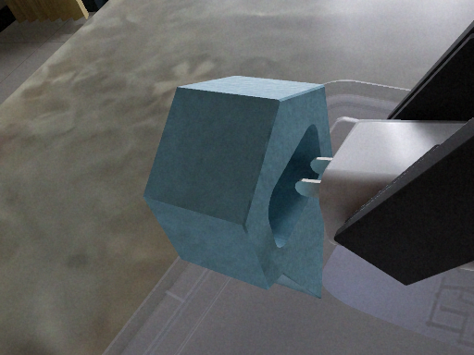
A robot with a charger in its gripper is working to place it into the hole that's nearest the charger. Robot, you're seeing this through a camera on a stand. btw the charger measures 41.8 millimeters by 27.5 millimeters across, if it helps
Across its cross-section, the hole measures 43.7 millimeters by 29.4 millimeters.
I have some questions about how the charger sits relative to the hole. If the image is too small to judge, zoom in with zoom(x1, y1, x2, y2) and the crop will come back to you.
zoom(184, 0, 474, 290)
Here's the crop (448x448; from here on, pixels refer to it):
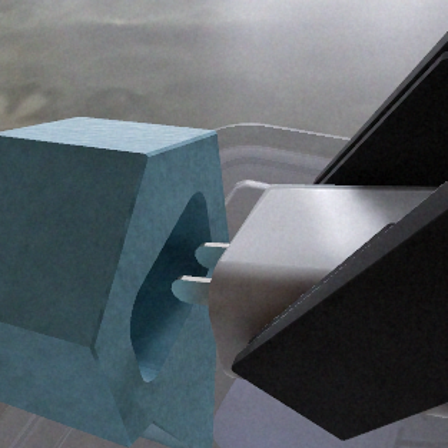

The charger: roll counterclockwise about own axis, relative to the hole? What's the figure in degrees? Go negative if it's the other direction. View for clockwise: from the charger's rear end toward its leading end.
-10

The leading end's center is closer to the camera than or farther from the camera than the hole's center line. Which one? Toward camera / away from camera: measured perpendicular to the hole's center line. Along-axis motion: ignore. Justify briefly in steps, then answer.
Leading end at (184, 270), hole at (175, 285)
Gap along the axis ≈ 3.0 mm
Pushed straight in, it lands at (172, 268)
Its miss has a component of 6.6 px closer to the camera
Scale that way ≈ 1.54 px/mm
Offset = 6.6 / 1.54 = 4.3 mm
So: Closer

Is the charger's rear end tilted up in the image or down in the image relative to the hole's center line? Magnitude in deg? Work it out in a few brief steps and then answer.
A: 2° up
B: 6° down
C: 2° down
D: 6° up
Leading end at (184, 270)
20 mm back along its center line: (272, 279)
If it were straight, that would be at (273, 289)
The difference has a component of 9.4 px up in the image
At about 4.8 px/mm, that's 9.4 / 4.8 = 2.0 mm
Its rear end leans asin(2.0 / 20) = 6° that way, so its leading end points down in the image
So: D

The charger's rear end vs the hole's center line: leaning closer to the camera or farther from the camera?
Closer

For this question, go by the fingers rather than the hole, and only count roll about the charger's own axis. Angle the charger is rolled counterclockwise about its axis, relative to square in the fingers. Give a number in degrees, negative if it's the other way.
-8
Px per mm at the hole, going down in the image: 4.3
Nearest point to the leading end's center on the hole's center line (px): (187, 288)
